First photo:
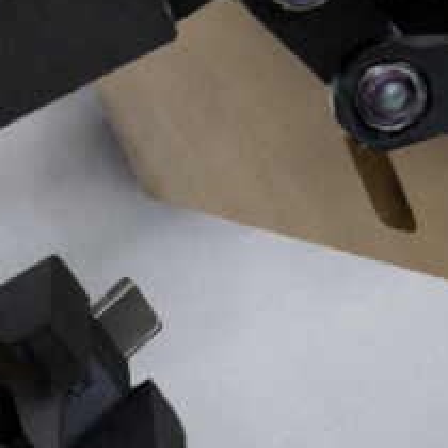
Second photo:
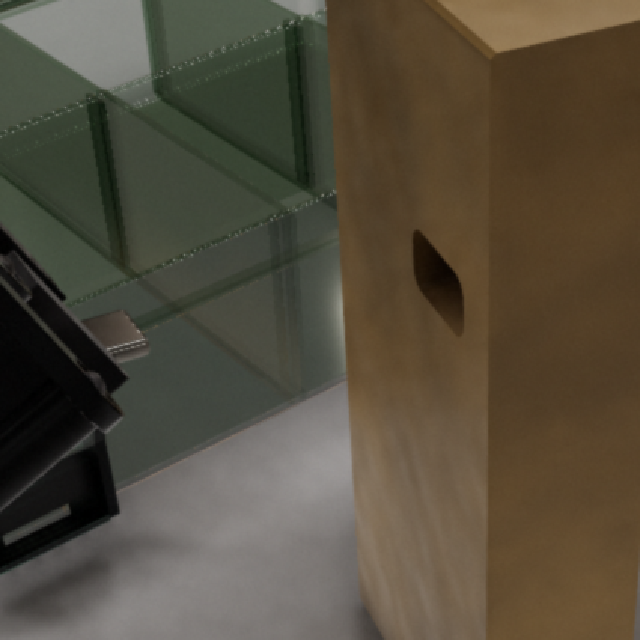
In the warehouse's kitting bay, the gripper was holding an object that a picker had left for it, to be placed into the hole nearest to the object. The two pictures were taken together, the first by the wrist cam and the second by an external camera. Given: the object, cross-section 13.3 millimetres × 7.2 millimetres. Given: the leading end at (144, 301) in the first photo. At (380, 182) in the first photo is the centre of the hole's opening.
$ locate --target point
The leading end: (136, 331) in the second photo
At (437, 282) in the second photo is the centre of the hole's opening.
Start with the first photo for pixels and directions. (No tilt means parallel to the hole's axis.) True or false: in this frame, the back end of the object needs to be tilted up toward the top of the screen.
True

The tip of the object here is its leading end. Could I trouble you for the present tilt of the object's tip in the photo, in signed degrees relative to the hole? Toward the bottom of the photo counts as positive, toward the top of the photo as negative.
-8°

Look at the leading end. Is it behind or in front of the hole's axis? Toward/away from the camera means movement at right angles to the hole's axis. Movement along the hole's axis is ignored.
in front

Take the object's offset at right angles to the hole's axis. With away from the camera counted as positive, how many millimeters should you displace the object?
2.5 mm

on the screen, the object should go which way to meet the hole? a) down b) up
a

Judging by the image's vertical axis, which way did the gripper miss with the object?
Up
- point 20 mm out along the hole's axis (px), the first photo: (258, 268)
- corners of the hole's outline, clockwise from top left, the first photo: (340, 130), (380, 135), (422, 235), (381, 225)
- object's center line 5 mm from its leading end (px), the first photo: (114, 329)
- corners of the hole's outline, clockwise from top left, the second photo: (412, 222), (463, 282), (463, 344), (413, 282)
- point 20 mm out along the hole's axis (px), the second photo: (275, 324)
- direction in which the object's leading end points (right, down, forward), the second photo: [0.91, -0.28, 0.31]
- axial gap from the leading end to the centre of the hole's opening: 35.1 mm
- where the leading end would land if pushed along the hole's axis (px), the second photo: (419, 259)
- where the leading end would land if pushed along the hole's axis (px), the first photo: (367, 147)
